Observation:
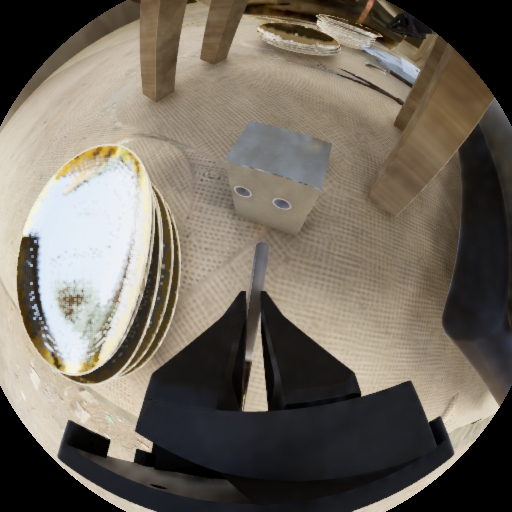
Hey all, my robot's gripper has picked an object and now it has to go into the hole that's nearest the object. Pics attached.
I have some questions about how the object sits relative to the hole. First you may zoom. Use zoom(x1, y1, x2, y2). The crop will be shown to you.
zoom(200, 150, 340, 290)
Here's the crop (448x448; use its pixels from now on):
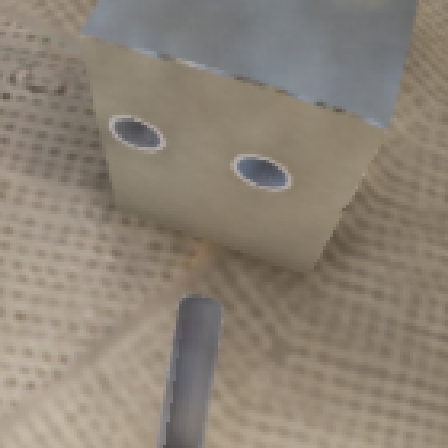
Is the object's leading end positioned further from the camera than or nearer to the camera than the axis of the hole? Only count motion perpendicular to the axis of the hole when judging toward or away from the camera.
Nearer
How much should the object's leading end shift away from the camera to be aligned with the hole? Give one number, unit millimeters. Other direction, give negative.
7.4
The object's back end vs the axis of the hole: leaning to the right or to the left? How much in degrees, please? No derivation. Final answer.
Right, 12 degrees
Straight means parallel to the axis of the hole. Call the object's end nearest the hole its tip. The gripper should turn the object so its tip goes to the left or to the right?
So the tip goes to the right.
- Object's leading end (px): (202, 298)
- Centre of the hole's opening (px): (261, 173)
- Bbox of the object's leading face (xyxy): [179, 293, 224, 303]
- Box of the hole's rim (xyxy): [236, 157, 287, 187]
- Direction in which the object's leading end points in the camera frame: [0.15, -0.98, 0.11]
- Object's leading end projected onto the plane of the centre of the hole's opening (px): (256, 152)
